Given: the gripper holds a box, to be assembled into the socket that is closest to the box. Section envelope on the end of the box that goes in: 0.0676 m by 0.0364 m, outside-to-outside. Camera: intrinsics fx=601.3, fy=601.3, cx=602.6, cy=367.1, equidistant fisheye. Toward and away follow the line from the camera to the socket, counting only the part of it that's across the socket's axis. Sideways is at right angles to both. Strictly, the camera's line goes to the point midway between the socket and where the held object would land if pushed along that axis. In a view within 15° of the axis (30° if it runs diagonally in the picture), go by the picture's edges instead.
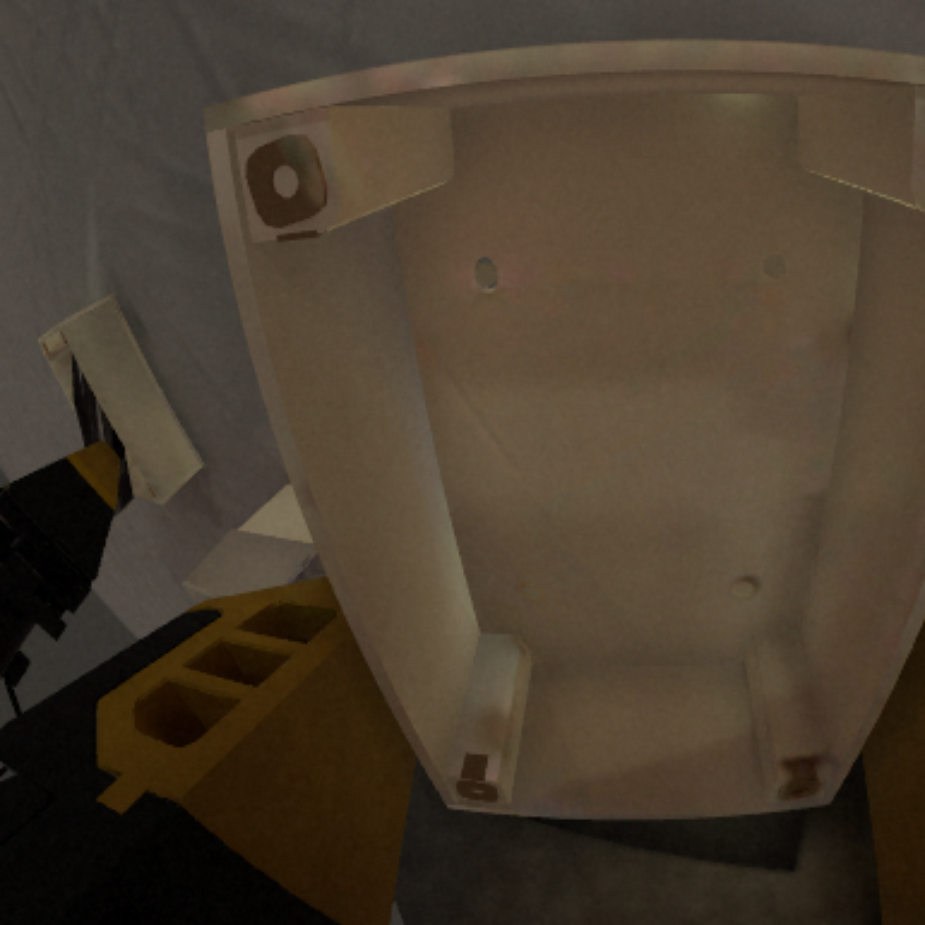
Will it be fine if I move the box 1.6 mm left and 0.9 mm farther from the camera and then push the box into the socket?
No. Tilt the box's tail end 13 degrees left and 7 degrees farther from the camera, pivoting on its leading end. Twist it 18 degrees clockwise, as seen from its tail end. Then make that move, and guide it straight in.
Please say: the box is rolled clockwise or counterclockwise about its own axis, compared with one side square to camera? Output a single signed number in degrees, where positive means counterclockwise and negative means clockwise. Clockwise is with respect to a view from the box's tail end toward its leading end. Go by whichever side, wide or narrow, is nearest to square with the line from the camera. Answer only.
0
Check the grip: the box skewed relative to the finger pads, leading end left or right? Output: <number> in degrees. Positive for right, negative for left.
+1
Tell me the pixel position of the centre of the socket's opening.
[648, 765]
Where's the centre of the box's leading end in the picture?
[638, 736]
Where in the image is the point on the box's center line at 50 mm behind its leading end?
[636, 558]
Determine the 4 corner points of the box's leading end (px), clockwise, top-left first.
[480, 659], [797, 654], [828, 804], [448, 808]
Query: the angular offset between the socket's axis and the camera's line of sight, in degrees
29 degrees
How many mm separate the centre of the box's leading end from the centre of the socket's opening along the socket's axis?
14.0 mm
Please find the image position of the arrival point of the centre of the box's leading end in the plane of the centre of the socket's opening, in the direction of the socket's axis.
[656, 765]
